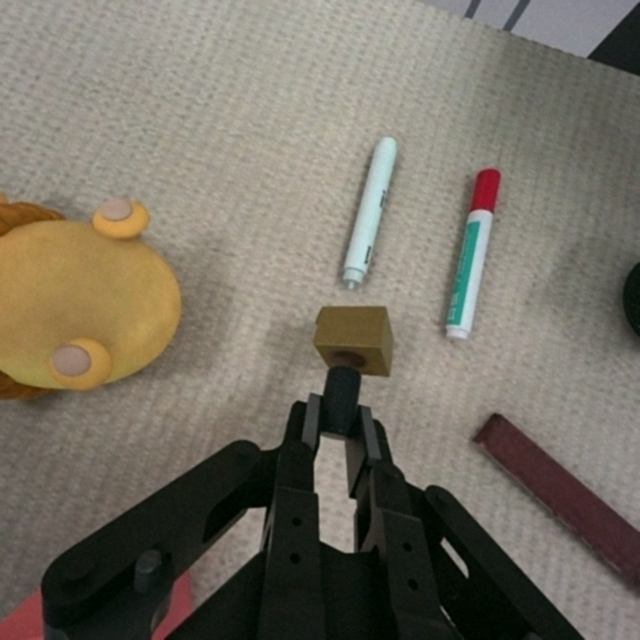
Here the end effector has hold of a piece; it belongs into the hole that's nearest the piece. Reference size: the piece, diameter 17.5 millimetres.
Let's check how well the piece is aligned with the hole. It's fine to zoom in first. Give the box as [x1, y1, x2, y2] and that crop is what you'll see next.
[270, 310, 420, 460]
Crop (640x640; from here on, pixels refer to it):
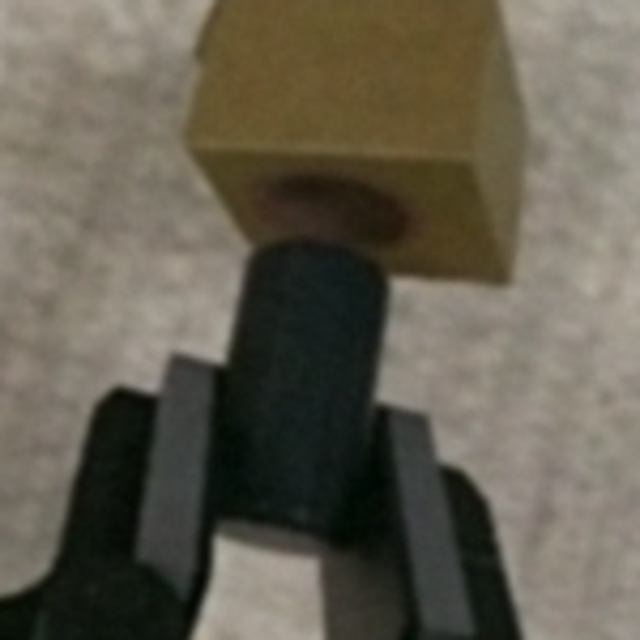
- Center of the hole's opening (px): [334, 211]
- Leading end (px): [319, 265]
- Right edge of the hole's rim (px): [410, 226]
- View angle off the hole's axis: 66 degrees
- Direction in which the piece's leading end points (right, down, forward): [0.20, -0.85, 0.50]
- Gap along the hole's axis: 8 mm
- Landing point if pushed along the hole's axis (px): [330, 206]

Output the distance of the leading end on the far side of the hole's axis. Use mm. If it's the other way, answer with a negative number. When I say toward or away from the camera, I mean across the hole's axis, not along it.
-1

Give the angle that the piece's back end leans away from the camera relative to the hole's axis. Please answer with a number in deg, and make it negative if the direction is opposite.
1
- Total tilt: 1 degree
